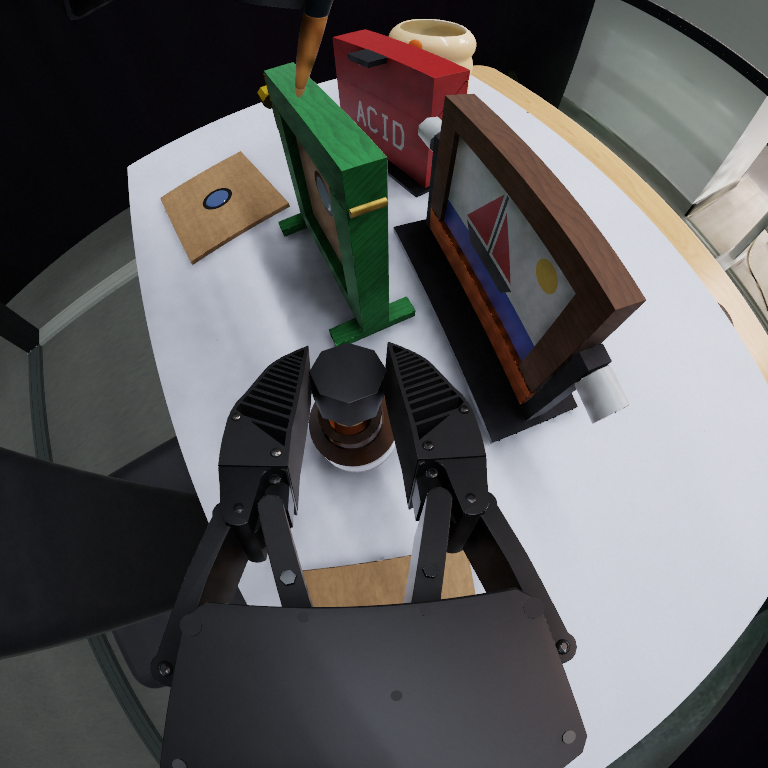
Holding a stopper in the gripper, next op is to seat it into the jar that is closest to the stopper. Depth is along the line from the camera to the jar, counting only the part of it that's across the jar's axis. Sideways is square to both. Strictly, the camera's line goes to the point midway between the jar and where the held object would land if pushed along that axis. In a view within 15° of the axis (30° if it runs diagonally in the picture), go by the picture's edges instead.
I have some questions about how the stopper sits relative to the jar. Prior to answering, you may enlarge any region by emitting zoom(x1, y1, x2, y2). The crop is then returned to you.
zoom(280, 340, 430, 490)
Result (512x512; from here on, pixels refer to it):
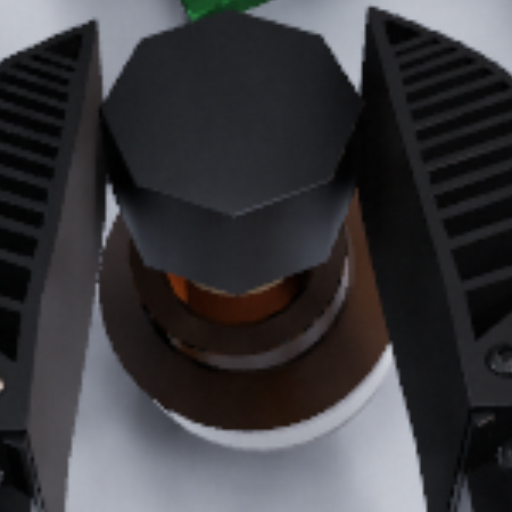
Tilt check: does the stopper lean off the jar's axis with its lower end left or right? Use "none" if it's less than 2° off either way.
left
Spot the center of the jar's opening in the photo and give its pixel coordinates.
(236, 248)
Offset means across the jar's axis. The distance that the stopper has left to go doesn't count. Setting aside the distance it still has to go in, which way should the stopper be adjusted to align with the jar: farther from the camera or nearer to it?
Farther
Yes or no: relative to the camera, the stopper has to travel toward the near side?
No
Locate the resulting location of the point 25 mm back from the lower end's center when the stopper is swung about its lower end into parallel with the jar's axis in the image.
(214, 179)
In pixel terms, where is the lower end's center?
(236, 236)
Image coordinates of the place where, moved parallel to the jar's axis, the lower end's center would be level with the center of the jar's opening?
(249, 272)
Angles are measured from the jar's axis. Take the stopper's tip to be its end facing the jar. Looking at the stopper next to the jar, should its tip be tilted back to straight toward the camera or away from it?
Its tip should be tilted back away from the camera.
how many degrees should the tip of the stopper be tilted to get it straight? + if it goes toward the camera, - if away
-14°
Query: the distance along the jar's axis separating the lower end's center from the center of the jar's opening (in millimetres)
19.8 mm
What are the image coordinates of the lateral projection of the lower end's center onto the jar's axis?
(221, 210)
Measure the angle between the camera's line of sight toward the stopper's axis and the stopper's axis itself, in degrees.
33°
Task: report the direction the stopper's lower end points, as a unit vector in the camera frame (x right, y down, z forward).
[-0.06, 0.60, 0.80]
